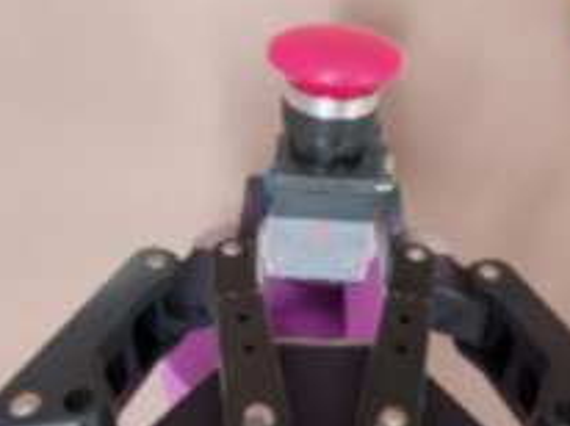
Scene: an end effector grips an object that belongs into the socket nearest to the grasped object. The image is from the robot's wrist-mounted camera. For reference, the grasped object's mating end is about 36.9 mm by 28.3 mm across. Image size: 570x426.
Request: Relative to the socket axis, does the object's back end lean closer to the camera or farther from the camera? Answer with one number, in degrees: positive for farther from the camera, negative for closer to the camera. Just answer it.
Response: 0
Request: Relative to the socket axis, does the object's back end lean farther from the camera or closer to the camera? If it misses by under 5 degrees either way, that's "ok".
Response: ok
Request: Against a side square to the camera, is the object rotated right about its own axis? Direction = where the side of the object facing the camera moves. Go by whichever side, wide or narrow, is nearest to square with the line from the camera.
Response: Yes
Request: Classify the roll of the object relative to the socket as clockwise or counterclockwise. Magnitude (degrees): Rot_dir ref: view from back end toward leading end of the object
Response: Counterclockwise, 1 degree
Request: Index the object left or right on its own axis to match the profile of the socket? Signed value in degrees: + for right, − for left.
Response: -1
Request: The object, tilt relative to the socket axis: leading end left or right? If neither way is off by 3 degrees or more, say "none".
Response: none
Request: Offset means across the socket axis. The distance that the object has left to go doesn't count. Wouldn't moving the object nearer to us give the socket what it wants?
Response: No
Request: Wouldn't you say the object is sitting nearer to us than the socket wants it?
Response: Yes
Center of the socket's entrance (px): (295, 309)
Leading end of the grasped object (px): (314, 258)
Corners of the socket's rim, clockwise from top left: (249, 279), (344, 286), (347, 342), (240, 334)
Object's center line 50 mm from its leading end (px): (327, 130)
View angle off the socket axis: 46 degrees
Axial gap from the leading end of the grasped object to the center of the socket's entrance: 33.9 mm
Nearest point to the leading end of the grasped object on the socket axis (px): (302, 240)
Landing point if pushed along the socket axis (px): (306, 328)
